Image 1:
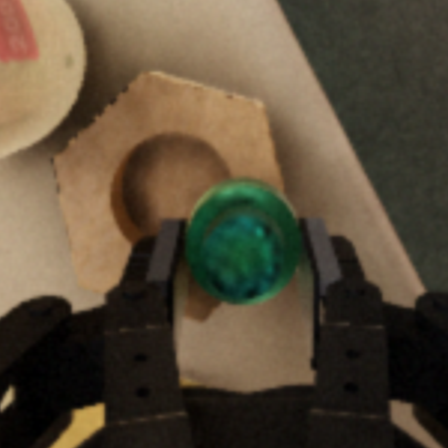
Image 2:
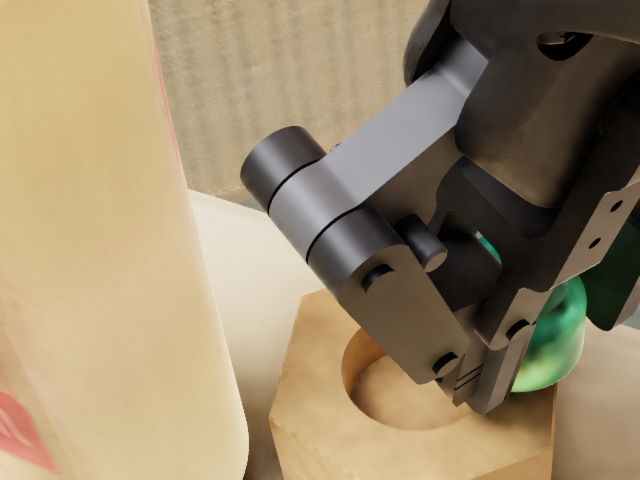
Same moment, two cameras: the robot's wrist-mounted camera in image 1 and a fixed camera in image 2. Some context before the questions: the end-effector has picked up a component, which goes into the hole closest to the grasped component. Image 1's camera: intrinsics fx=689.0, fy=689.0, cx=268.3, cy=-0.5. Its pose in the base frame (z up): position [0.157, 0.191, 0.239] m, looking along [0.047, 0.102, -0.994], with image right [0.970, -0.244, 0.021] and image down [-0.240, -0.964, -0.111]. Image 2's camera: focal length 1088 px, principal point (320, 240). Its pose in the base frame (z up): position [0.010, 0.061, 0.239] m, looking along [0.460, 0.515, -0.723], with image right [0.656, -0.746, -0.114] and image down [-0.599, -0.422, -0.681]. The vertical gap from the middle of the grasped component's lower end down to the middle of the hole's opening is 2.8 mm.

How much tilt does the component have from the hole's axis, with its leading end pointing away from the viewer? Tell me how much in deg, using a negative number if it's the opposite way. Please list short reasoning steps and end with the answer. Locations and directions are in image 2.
Leading end at (514, 338)
10 mm back along its center line: (515, 311)
If it were straight, that would be at (514, 311)
The difference has a component of 0.1 px away from the viewer
At about 3.42 px/mm, that's 0.1 / 3.42 = 0.0 mm
Its rear end leans asin(0.0 / 10) = 0° that way
=> 0
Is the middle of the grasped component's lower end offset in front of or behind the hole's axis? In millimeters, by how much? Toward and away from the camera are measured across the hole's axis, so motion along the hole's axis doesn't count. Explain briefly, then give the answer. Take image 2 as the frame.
Leading end at (514, 338), hole at (417, 365)
Gap along the axis ≈ 2.8 mm
Pushed straight in, it lands at (514, 346)
Its miss has a component of 17.6 px away from the viewer
Scale that way ≈ 3.41 px/mm
Offset = 17.6 / 3.41 = 5.2 mm
=> 5.2 mm behind
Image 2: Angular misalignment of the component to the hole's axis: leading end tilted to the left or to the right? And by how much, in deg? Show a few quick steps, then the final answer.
Leading end at (514, 338)
10 mm back along its center line: (515, 311)
If it were straight, that would be at (514, 311)
The difference has a component of 0.5 px to the right
At about 4.46 px/mm, that's 0.5 / 4.46 = 0.1 mm
Its rear end leans asin(0.1 / 10) = 1° that way, so its leading end points to the left
=> 1° left
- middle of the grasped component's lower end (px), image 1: (243, 232)
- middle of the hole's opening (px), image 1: (172, 195)
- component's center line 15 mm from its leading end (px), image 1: (243, 245)
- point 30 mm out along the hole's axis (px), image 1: (158, 215)
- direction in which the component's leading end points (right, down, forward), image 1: [-0.03, 0.11, 0.99]
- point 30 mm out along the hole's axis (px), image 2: (410, 281)
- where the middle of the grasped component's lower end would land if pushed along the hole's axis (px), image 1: (243, 230)
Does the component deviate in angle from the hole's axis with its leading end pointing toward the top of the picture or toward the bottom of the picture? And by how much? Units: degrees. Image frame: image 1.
0°
